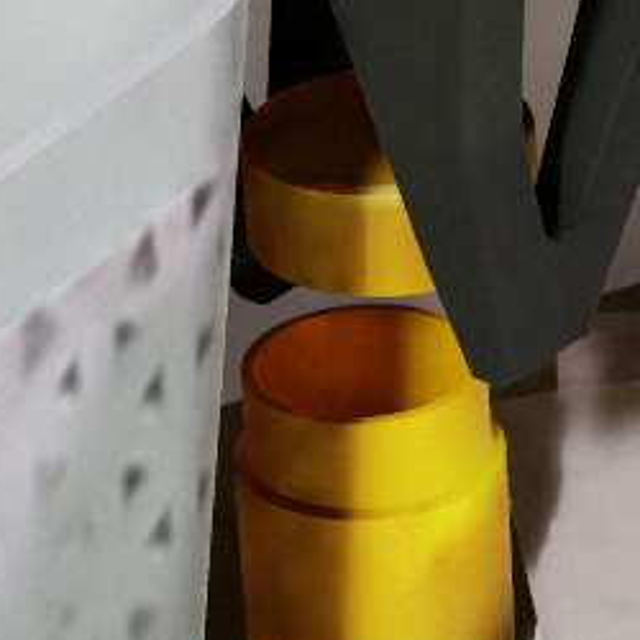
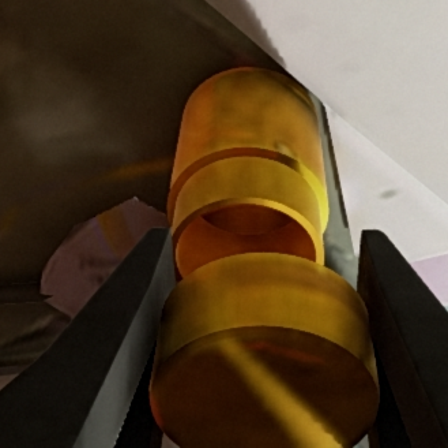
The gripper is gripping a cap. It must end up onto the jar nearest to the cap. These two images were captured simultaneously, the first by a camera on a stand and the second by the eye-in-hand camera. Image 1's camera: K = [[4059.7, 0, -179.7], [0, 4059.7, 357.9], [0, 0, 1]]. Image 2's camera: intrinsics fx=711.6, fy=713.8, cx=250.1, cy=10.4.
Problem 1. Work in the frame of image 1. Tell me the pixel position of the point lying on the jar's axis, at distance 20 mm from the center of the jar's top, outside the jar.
(351,184)
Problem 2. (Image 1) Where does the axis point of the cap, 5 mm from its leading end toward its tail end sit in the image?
(389,181)
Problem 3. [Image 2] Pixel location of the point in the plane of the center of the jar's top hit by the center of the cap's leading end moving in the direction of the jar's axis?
(264,247)
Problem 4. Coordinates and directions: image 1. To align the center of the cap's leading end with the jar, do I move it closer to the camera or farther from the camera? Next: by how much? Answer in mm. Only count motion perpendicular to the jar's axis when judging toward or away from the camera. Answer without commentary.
0 mm
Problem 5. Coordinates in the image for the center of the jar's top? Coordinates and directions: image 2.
(246,258)
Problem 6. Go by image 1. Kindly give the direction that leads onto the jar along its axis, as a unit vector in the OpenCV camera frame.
[0.12, 0.87, 0.48]
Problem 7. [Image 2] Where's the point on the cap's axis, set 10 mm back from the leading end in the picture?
(263,398)
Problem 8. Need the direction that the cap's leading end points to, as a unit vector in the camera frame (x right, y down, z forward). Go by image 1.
[0.13, 0.87, 0.48]
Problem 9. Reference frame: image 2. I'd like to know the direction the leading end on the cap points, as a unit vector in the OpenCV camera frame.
[0.03, -0.45, 0.89]
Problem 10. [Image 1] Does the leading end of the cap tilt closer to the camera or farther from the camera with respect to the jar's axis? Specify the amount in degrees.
0°
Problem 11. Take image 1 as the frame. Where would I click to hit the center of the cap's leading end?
(393,226)
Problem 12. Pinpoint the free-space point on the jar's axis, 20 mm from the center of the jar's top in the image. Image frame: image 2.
(242,373)
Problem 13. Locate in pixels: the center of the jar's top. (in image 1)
(363,362)
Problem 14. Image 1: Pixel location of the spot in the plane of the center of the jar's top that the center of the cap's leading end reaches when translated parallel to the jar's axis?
(401,360)
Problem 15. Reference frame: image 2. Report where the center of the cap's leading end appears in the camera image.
(264,329)
